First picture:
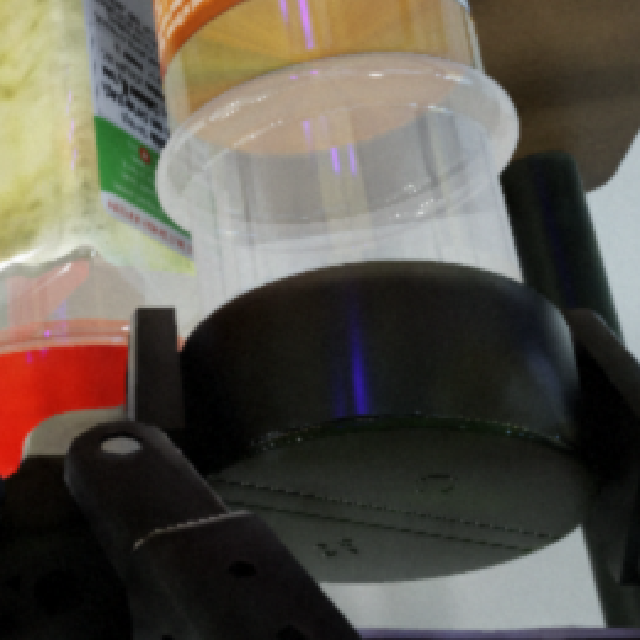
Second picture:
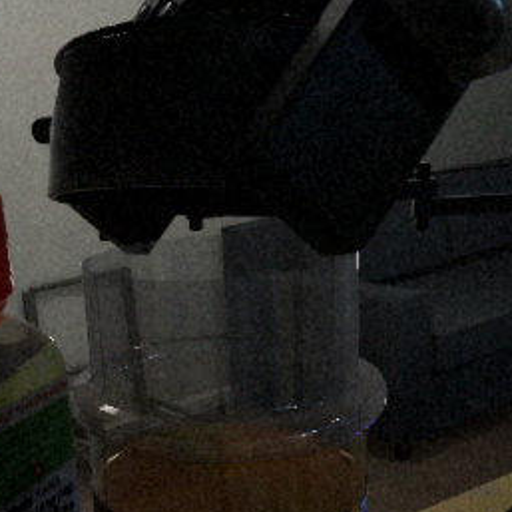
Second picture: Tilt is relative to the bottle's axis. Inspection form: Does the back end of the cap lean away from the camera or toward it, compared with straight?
The back end leans 11° away from the camera.
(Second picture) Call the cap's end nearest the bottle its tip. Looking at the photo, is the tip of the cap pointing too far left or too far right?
It's pointing too far left.
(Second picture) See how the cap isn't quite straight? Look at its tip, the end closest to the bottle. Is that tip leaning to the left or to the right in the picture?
Left
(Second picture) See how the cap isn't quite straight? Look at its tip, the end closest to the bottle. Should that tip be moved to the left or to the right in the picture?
Right
